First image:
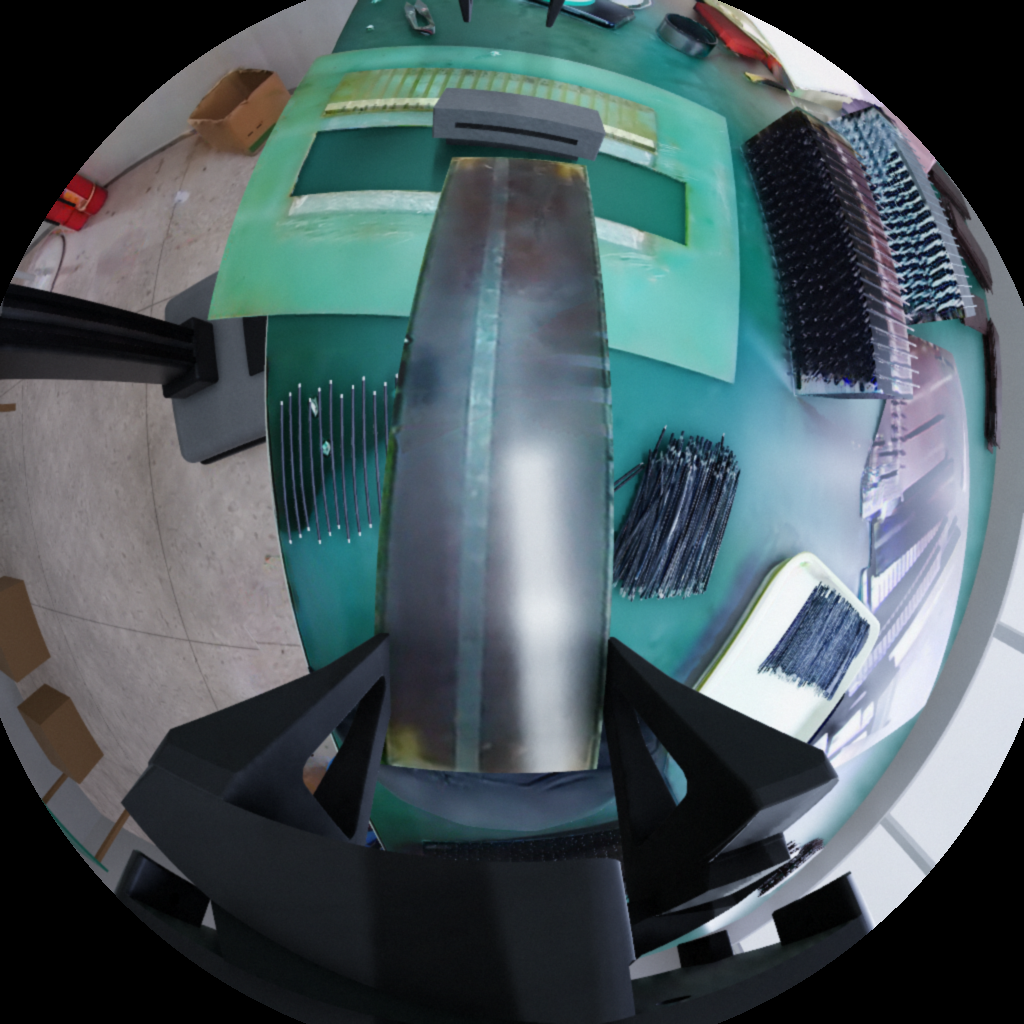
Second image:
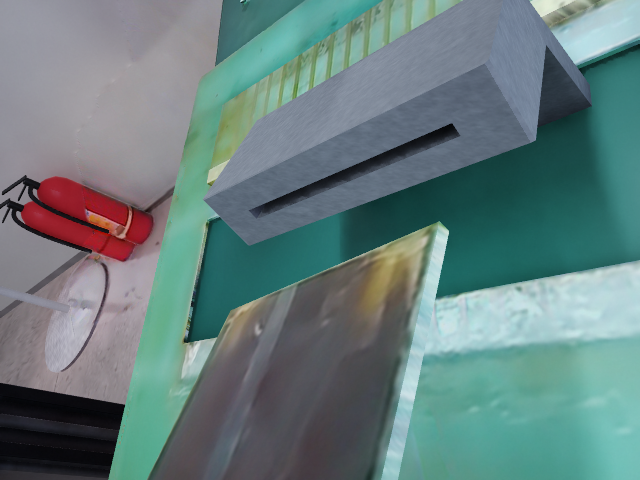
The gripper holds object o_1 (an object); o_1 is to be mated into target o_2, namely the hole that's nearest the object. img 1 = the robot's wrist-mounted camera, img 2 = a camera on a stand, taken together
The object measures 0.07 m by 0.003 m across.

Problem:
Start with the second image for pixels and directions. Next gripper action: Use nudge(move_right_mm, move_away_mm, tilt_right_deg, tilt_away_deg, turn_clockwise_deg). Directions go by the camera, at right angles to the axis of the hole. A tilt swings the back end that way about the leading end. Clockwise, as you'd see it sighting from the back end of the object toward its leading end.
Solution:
nudge(-5.7, 0.3, -1, 0, 6)
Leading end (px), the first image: [519, 160]
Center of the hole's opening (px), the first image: [516, 131]
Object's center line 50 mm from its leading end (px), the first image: [515, 209]
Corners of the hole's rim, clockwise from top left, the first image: [455, 122], [578, 140], [576, 145], [454, 127]
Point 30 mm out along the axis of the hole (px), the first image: [514, 150]
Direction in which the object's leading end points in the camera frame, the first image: [0.04, -0.99, 0.14]
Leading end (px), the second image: [320, 277]
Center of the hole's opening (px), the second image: [338, 178]
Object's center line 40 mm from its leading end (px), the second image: [256, 442]
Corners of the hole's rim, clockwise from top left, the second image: [248, 210], [452, 123], [460, 135], [256, 219]
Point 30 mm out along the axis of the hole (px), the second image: [301, 259]
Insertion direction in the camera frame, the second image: [0.32, -0.70, 0.64]
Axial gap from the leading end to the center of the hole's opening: 32.7 mm
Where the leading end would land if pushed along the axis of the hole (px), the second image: [358, 186]
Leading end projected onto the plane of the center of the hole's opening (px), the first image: [521, 138]
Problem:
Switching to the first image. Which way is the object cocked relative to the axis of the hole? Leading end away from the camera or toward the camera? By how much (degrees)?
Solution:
Toward, 1°
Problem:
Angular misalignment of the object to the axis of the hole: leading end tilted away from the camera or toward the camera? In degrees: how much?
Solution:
Toward, 1°
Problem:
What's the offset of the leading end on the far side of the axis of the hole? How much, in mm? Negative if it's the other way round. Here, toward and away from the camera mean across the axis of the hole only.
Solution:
4.8
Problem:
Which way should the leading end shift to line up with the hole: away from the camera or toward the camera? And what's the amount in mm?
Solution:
Toward, 4.8 mm
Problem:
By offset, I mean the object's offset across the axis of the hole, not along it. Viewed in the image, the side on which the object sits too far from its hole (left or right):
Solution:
Right
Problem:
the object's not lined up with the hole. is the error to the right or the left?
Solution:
to the right
